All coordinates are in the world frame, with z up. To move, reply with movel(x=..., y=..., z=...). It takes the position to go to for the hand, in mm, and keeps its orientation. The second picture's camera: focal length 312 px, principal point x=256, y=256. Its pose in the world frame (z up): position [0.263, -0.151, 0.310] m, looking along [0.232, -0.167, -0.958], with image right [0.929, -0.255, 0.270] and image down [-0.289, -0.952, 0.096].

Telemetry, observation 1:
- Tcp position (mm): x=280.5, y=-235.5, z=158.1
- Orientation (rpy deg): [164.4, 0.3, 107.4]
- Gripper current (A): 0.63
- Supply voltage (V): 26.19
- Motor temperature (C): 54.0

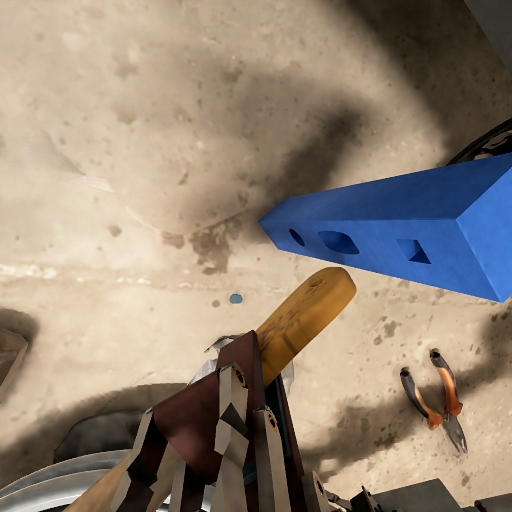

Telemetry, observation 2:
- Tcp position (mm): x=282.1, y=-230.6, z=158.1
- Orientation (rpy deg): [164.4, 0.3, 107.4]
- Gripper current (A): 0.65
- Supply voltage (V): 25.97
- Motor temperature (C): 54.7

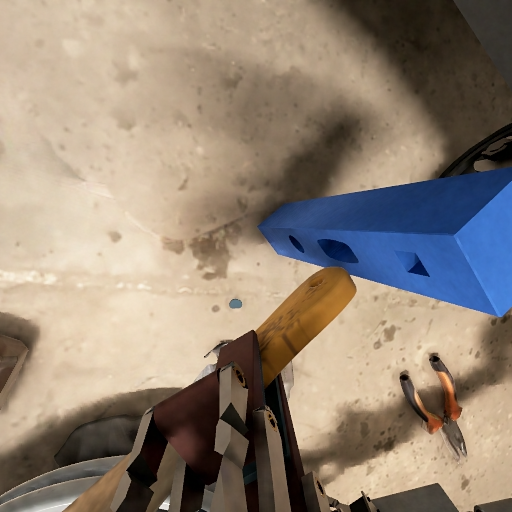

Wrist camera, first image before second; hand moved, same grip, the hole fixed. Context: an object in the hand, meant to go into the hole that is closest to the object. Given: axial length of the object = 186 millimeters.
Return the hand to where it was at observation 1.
movel(x=280.5, y=-235.5, z=158.1)

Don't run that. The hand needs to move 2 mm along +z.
movel(x=282.1, y=-230.6, z=160.1)
